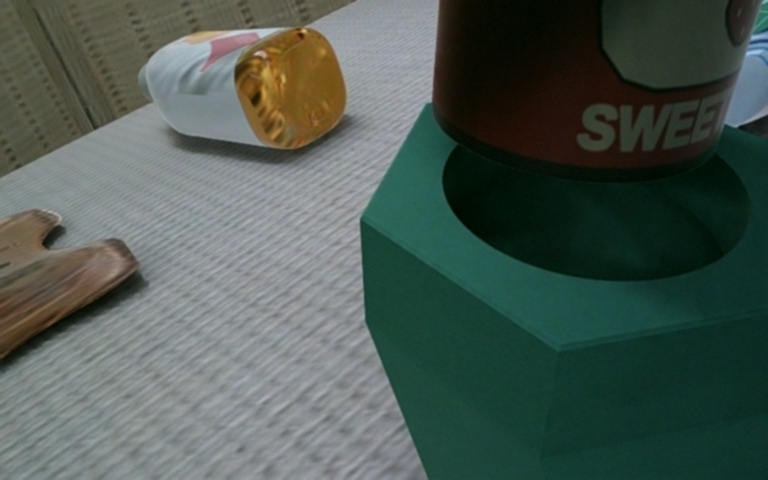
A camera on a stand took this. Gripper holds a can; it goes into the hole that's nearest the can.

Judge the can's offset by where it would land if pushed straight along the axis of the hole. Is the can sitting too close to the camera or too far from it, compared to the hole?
Too far
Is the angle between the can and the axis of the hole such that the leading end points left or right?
left
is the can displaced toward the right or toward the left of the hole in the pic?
toward the left
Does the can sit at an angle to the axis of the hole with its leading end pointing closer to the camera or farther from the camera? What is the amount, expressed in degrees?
6° closer
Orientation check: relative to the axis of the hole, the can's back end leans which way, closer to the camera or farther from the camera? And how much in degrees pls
6° farther
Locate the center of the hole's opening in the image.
(591,182)
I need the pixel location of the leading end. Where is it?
(569,118)
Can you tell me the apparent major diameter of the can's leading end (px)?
288
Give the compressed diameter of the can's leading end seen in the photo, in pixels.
111
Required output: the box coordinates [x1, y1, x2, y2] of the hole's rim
[442, 109, 750, 281]
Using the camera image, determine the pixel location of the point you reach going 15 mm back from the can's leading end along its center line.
(584,40)
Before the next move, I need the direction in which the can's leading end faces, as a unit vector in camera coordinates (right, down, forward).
[-0.04, 0.84, 0.55]
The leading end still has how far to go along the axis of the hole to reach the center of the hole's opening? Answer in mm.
7 mm
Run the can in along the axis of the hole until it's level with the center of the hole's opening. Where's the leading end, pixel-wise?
(565,150)
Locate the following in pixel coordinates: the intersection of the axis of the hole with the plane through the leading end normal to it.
(597,149)
